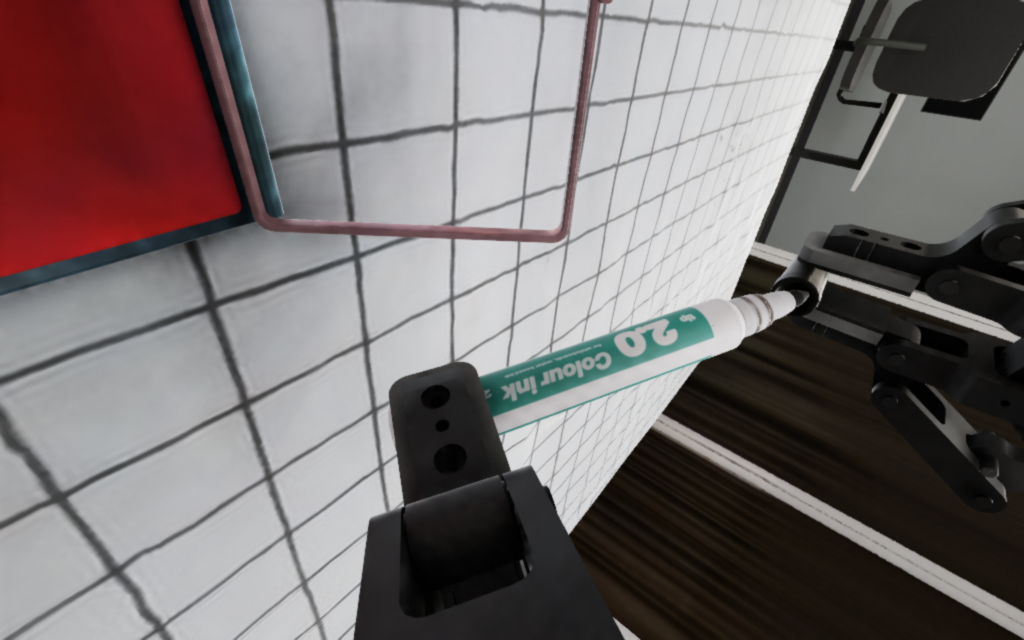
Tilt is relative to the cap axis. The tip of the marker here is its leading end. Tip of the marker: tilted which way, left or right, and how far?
30° to the right
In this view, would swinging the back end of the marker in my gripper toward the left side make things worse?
Yes
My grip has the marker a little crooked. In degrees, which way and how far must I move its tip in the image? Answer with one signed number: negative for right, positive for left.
30°
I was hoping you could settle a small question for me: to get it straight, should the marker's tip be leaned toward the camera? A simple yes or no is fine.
No
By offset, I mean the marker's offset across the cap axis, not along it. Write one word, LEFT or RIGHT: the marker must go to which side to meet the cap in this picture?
LEFT
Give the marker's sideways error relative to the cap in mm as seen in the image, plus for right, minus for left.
+3 mm
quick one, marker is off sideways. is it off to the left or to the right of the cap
to the right
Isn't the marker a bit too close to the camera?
Yes
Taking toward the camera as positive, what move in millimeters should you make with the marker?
-15 mm
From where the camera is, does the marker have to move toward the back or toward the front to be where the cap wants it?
back
